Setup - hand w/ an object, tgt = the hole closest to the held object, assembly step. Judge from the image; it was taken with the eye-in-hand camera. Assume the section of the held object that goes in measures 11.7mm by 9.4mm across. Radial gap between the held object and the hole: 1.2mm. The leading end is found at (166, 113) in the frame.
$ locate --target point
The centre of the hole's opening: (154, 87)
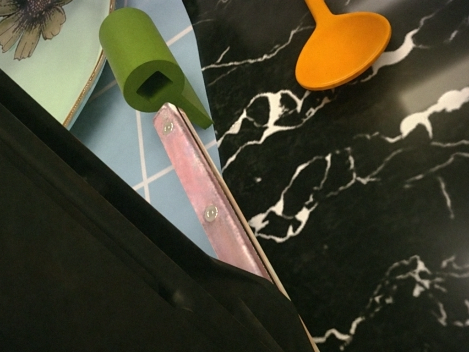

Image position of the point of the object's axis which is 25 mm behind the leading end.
(187, 152)

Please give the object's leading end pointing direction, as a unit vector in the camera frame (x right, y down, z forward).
[-0.40, -0.68, 0.61]

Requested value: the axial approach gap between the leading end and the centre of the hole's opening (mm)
18.2

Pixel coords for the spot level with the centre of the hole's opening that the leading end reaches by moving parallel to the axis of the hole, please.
(153, 87)

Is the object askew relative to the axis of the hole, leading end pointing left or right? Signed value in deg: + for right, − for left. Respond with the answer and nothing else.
0

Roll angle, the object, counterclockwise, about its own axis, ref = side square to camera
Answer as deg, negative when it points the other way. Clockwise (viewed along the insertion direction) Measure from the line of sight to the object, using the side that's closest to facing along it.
31

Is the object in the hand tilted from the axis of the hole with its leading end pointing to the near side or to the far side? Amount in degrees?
0 deg

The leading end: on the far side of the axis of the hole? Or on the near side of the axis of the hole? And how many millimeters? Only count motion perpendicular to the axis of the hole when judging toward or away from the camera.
0.3 mm to the near side

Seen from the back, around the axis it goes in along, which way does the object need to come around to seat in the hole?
Clockwise

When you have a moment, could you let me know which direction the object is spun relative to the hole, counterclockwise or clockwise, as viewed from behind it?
Counterclockwise

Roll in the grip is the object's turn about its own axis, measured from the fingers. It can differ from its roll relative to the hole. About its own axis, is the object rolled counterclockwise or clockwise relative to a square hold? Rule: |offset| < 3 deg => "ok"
Counterclockwise
